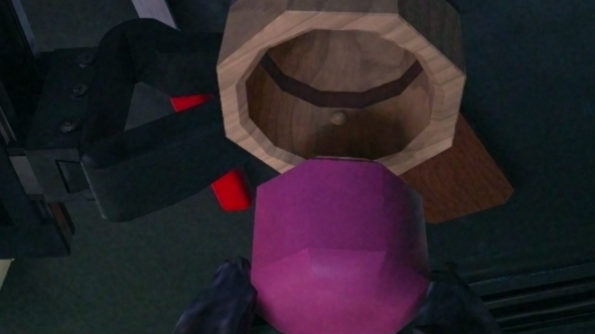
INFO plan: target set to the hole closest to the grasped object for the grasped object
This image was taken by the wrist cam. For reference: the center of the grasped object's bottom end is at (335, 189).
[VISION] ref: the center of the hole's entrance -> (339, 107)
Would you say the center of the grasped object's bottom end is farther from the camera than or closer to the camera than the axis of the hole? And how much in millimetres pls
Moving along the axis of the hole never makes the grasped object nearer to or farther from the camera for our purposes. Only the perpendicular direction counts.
Farther, 7.3 mm
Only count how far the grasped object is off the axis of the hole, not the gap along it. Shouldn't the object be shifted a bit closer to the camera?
Yes
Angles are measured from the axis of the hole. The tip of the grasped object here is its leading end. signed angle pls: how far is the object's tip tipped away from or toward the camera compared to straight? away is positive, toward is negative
-2°
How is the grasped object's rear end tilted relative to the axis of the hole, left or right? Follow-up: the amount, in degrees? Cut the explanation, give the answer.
Right, 3 deg
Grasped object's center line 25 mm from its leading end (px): (337, 322)
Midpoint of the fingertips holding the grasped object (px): (333, 264)
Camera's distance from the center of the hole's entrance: 13.0 cm
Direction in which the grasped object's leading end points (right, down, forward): [0.03, -0.78, 0.63]
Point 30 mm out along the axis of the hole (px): (330, 249)
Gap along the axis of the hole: 12.7 mm
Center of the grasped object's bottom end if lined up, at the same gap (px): (335, 162)
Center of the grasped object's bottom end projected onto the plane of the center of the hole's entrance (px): (339, 135)
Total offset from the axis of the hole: 7.3 mm
